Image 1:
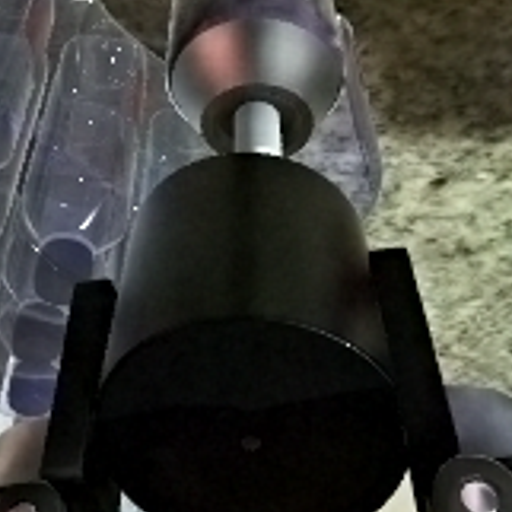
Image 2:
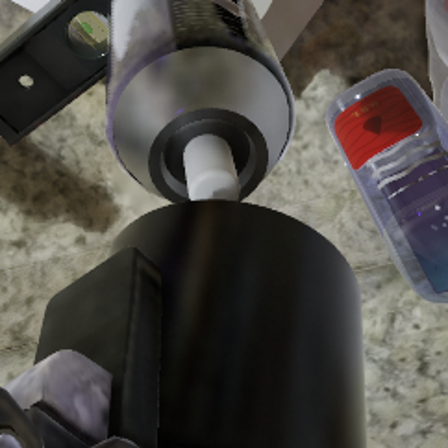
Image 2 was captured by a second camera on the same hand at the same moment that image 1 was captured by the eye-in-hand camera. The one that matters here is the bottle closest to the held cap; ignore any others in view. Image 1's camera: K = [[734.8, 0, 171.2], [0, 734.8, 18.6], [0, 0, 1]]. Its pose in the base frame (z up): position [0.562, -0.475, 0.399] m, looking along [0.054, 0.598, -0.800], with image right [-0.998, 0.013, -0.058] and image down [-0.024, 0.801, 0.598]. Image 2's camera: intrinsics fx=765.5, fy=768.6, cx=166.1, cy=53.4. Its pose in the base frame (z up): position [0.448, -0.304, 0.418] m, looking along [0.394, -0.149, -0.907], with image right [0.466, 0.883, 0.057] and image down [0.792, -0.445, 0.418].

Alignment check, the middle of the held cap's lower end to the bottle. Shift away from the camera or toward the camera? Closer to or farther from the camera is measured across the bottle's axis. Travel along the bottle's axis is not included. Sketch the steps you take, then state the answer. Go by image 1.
Image 1: leading end at (246, 253), bottle at (258, 165)
Image 2: leading end at (228, 294), bottle at (214, 194)
Let g be the gap along the axis, d the offset away from image 1's camera, and s the offset to the right in image 1
s ≈ -3.6 mm
In image 1 it looks 18.9 mm out along the axis: 0.74 g + 0.67 d + 0.01 s = 18.9
In image 2 it looks -1.1 mm across the axis (right is positive): 0.93 d - 0.37 s = -1.1
Solving: g = 28.0 mm, d = -2.6 mm
Final answer: away
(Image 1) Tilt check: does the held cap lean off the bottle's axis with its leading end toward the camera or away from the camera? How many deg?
away, 16 deg
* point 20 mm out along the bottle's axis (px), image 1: (262, 231)
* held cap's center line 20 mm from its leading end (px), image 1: (248, 321)
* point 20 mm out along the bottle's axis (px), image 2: (225, 250)
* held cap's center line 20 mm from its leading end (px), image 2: (216, 383)
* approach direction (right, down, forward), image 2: [-0.06, -0.42, 0.91]
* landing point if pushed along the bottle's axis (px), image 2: (213, 210)
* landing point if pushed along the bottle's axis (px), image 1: (244, 158)
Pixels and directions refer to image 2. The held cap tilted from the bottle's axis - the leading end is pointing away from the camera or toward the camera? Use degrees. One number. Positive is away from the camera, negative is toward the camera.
-6
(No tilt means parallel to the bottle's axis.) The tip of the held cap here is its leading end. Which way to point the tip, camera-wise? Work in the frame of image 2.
Away from the camera.
